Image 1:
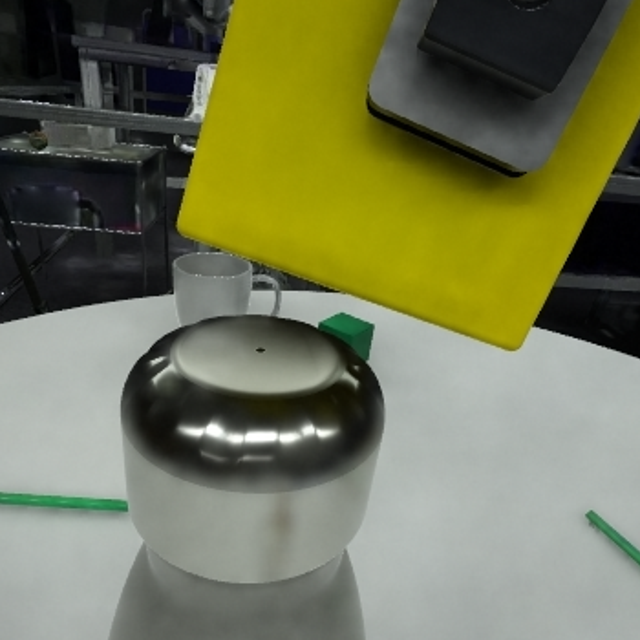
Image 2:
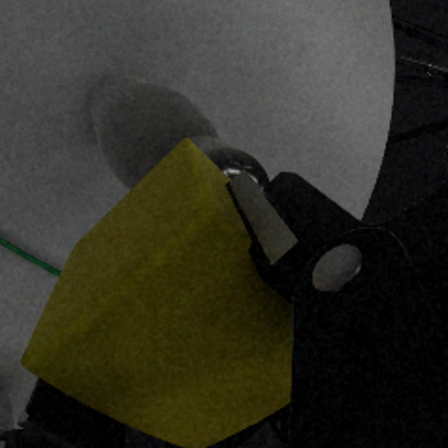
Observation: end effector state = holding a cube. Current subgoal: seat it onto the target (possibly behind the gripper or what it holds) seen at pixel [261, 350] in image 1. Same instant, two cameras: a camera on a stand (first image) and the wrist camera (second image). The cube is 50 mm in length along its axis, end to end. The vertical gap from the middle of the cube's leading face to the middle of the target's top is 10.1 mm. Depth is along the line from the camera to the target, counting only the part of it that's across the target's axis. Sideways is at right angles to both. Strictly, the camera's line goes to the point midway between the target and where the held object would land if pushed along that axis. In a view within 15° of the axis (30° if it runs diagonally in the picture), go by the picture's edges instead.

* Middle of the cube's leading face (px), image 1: (344, 266)
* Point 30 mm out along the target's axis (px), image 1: (275, 149)
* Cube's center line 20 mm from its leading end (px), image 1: (387, 153)
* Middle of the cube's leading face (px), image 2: (184, 247)
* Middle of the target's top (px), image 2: (230, 214)
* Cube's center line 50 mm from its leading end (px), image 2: (201, 376)
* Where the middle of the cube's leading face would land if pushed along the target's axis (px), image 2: (175, 231)
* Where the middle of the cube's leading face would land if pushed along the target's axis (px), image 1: (337, 318)
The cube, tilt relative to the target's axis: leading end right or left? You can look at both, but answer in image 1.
Left
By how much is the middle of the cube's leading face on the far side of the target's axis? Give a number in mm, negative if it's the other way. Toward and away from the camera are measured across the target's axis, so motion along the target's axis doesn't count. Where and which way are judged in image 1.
16
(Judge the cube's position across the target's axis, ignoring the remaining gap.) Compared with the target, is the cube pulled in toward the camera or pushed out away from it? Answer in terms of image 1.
Pushed out
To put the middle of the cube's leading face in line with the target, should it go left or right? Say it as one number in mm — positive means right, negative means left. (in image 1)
-12
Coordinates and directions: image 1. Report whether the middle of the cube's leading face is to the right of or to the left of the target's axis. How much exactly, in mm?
Right, 12 mm
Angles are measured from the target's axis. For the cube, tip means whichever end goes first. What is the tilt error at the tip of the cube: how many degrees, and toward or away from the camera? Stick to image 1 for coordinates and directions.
8° toward the camera
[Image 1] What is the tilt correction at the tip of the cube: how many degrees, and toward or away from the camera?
8° away from the camera
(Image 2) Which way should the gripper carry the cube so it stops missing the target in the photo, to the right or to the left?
It should carry it to the right.
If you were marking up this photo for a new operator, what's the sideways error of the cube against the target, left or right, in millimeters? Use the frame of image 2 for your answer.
Left, 18 mm
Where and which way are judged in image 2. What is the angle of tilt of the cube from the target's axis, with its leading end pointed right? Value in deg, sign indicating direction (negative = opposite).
11
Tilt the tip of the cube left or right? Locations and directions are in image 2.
Left
